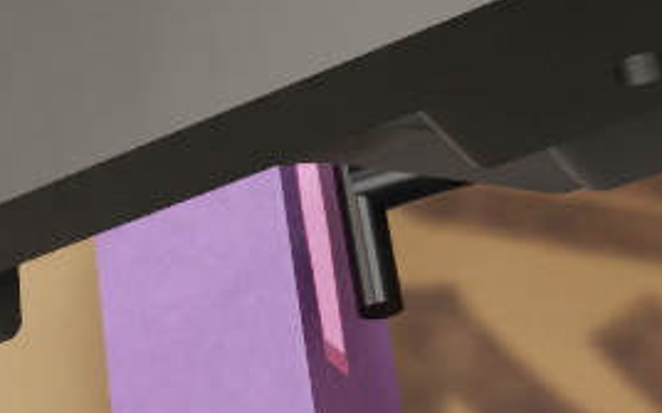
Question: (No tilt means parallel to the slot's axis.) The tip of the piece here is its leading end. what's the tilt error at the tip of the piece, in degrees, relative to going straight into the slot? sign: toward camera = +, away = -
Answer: +2°

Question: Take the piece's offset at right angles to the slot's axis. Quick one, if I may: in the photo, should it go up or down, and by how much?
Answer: Down, 1.8 mm

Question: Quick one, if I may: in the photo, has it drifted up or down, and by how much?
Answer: Up, 1.8 mm
